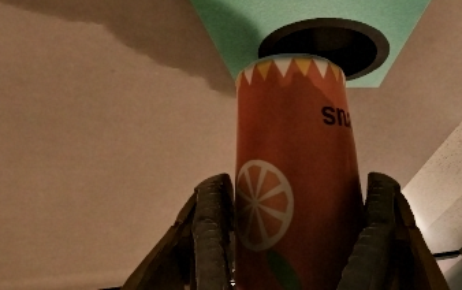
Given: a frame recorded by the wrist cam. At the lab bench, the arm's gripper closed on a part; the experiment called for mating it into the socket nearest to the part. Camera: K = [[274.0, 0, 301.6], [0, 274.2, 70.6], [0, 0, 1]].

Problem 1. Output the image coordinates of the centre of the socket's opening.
(323, 57)
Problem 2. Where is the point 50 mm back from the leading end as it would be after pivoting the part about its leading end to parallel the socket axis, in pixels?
(288, 151)
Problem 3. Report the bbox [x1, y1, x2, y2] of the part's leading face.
[245, 51, 334, 85]
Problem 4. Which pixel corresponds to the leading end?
(290, 70)
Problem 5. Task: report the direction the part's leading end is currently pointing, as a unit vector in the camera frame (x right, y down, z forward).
[-0.08, -0.92, 0.38]
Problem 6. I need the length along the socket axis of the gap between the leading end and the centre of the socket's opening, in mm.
9.3 mm
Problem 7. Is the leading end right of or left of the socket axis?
left
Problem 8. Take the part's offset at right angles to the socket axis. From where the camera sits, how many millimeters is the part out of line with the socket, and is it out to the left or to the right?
21.5 mm, to the left
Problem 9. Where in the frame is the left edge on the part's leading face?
(245, 74)
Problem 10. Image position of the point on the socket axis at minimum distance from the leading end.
(323, 70)
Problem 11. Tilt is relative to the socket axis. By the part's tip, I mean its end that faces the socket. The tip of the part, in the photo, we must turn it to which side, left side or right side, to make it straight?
right
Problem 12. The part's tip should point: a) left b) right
b
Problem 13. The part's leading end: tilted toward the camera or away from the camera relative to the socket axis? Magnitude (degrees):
toward, 5 degrees
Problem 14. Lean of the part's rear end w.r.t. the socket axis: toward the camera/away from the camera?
away
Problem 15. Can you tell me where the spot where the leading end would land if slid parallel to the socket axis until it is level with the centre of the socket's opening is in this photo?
(290, 58)
